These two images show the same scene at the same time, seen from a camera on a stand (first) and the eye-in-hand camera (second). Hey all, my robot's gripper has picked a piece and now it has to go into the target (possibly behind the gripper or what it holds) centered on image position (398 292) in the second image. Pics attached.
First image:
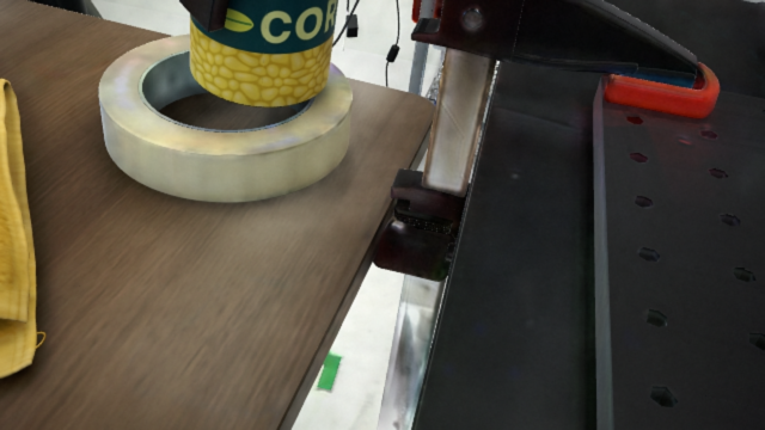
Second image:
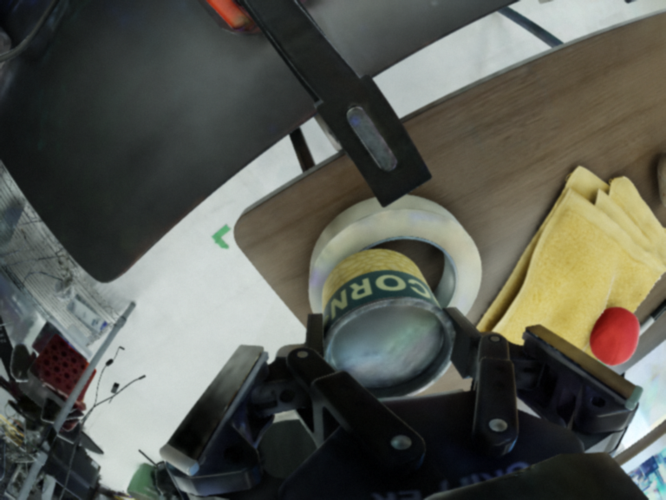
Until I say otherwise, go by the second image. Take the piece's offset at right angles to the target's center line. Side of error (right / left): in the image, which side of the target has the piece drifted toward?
Left

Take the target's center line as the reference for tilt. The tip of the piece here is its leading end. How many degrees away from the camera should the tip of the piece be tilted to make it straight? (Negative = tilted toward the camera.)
-4°

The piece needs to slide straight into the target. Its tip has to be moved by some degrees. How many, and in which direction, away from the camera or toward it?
4 degrees, toward the camera.

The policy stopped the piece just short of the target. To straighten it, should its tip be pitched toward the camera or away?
Its tip should be pitched toward the camera.

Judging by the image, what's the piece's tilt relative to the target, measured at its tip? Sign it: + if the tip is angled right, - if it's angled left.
-2°

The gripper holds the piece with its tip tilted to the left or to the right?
The tip is tilted to the left.

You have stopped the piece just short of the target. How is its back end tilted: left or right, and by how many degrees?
Right, 2°

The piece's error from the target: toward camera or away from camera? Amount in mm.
Toward camera, 6.1 mm.
